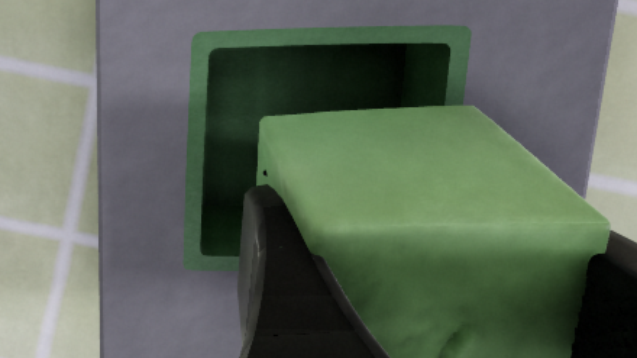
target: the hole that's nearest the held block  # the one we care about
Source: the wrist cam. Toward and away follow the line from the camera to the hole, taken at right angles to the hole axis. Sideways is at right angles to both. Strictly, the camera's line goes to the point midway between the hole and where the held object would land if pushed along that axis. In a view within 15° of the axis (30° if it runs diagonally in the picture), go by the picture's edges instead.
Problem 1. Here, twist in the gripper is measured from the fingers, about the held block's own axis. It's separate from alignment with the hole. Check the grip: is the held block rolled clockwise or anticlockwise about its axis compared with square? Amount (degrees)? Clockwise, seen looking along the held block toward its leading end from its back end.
0°

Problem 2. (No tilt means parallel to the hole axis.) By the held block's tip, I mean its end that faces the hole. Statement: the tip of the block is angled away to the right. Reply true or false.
false

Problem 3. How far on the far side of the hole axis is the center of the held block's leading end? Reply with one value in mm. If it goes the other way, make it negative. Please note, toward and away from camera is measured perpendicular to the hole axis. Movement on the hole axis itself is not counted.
+8.5

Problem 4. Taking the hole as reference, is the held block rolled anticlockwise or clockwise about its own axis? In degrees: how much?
Anticlockwise, 1°

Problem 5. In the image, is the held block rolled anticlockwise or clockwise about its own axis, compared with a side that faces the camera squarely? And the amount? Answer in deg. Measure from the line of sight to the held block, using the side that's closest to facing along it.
Clockwise, 34°

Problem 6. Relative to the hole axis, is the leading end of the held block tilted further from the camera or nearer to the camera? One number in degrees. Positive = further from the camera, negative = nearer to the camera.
-4
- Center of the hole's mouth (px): [319, 154]
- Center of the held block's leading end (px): [359, 205]
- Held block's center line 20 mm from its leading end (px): [405, 273]
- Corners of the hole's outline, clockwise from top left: [205, 42], [451, 43], [427, 260], [200, 255]
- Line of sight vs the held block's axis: 33°
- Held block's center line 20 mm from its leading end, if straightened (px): [398, 268]
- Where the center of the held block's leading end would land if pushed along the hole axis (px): [349, 189]
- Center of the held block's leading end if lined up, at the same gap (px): [328, 168]
